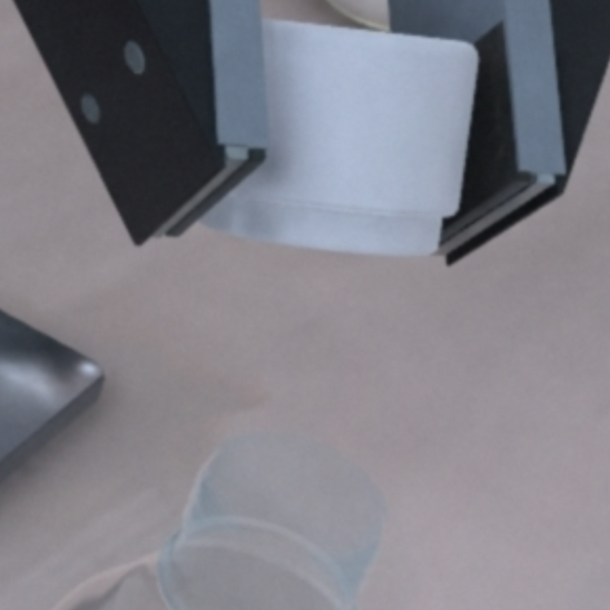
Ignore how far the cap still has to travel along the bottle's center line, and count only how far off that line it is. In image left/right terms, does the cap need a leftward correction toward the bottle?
No
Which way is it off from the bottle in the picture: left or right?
Left
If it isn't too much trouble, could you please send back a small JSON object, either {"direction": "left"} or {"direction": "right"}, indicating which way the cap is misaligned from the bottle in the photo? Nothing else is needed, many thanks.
{"direction": "left"}
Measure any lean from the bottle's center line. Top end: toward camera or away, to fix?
toward
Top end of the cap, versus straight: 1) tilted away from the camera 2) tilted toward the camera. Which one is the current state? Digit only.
1
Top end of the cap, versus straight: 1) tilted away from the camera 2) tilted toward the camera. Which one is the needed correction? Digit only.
2
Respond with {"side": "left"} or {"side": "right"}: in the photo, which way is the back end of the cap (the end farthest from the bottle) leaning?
{"side": "left"}
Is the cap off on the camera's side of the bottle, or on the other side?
the camera's side
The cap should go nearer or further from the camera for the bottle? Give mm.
Further, 3.7 mm.
